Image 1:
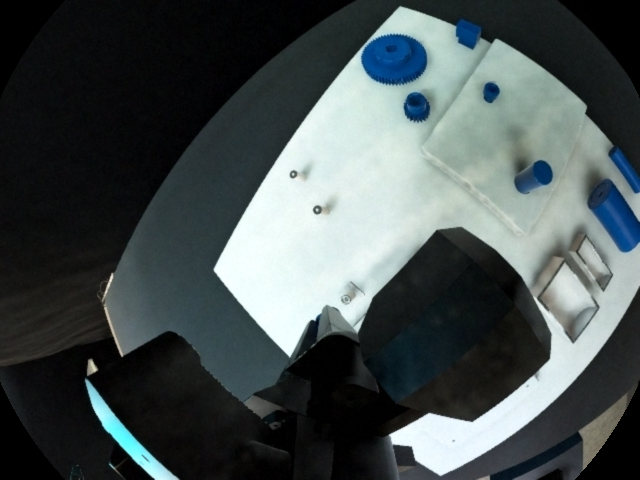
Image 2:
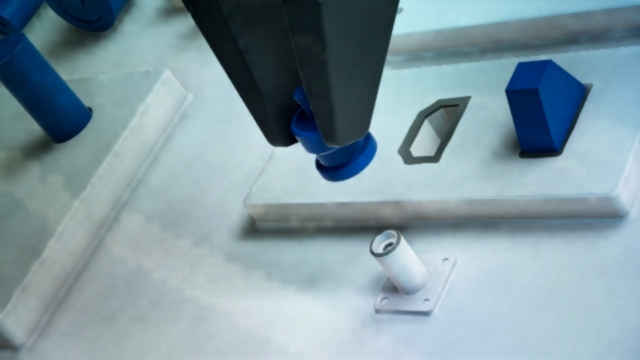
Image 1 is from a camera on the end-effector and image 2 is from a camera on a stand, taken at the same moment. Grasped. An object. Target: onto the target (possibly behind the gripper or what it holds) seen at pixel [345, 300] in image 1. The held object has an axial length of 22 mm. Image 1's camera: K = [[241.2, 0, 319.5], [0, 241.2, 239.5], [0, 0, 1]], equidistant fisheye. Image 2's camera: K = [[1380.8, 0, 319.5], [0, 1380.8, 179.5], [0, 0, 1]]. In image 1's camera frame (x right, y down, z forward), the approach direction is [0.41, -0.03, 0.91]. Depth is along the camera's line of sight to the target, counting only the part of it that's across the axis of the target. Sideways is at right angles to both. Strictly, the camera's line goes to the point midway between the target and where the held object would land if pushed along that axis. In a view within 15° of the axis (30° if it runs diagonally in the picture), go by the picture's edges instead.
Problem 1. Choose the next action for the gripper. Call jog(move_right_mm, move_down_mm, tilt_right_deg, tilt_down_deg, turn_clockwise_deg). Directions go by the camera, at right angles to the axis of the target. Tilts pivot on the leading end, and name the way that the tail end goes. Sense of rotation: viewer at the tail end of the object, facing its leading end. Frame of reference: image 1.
jog(1.4, -5.2, 0, 0, 0)
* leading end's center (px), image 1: (332, 316)
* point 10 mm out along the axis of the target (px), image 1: (341, 303)
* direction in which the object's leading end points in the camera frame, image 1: [0.40, -0.03, 0.92]
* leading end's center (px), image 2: (349, 159)
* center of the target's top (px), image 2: (384, 241)
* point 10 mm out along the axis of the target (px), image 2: (363, 214)
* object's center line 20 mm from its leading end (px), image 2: (304, 96)
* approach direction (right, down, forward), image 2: [0.50, 0.67, 0.55]
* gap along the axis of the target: 26.2 mm
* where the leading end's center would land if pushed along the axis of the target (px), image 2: (404, 234)
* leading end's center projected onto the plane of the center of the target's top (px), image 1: (343, 305)
